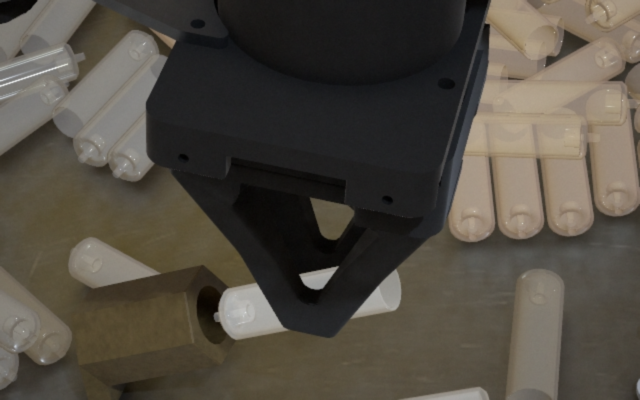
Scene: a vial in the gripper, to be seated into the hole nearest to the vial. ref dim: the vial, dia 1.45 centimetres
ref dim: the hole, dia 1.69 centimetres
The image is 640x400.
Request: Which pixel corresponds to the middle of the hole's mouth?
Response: (212, 314)
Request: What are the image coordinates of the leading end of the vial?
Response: (216, 317)
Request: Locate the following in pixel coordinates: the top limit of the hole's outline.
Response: (206, 285)
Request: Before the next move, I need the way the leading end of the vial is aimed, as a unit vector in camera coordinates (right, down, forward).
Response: [-0.87, 0.19, 0.45]
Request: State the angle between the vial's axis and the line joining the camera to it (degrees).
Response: 59°
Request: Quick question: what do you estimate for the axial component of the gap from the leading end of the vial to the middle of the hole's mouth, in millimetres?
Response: 4.9 mm
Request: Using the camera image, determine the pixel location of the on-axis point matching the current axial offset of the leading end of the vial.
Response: (227, 311)
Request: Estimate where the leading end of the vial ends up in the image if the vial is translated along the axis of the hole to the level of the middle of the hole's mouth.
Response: (201, 320)
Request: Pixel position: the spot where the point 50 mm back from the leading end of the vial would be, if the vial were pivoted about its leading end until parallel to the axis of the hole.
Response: (376, 285)
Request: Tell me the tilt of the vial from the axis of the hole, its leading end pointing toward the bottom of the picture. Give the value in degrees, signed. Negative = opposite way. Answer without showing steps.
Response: 0
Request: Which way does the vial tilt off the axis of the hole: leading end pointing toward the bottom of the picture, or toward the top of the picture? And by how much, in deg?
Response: 0°
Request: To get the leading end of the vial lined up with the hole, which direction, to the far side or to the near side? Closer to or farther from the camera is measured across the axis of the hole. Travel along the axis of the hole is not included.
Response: far side
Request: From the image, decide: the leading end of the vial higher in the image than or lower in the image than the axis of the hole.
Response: lower
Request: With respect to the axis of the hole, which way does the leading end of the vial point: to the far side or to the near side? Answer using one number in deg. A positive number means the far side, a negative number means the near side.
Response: 0
